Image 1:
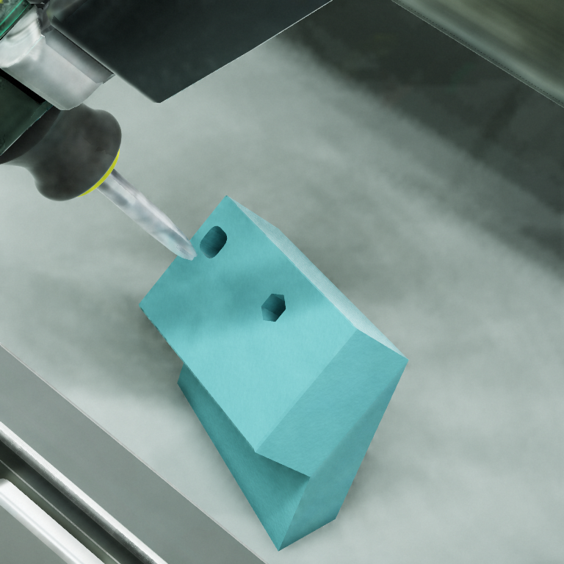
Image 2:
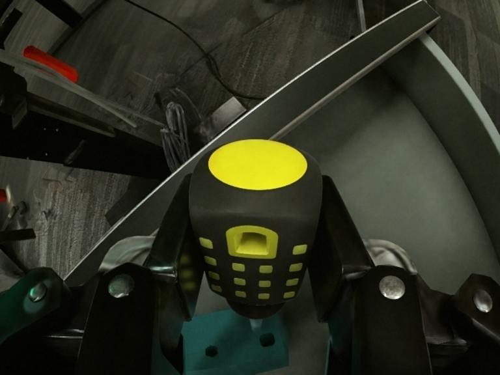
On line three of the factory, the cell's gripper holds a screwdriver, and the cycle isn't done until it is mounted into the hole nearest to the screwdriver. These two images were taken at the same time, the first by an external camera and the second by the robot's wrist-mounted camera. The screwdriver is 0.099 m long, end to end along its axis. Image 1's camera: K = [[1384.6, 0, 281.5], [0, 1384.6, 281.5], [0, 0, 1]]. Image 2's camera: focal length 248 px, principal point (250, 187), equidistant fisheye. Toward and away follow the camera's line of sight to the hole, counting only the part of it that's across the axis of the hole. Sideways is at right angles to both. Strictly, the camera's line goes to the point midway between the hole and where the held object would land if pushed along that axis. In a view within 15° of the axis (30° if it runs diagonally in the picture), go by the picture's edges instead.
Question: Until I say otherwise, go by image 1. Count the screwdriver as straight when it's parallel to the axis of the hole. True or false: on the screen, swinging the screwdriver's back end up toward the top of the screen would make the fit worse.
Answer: True
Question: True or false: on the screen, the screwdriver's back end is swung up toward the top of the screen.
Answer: True
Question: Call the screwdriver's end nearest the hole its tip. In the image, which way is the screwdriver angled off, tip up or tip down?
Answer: Tip down
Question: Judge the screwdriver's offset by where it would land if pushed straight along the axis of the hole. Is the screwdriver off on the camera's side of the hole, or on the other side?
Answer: the camera's side
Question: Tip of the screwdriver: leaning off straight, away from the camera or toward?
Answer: Toward
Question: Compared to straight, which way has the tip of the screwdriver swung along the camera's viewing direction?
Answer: Toward the camera
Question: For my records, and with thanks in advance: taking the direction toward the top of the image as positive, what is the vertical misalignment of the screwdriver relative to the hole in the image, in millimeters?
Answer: -5.4 mm
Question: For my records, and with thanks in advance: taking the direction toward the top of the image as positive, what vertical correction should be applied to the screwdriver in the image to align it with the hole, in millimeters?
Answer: +5.4 mm
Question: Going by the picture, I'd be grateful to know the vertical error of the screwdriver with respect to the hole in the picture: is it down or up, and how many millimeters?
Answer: Down, 5.4 mm
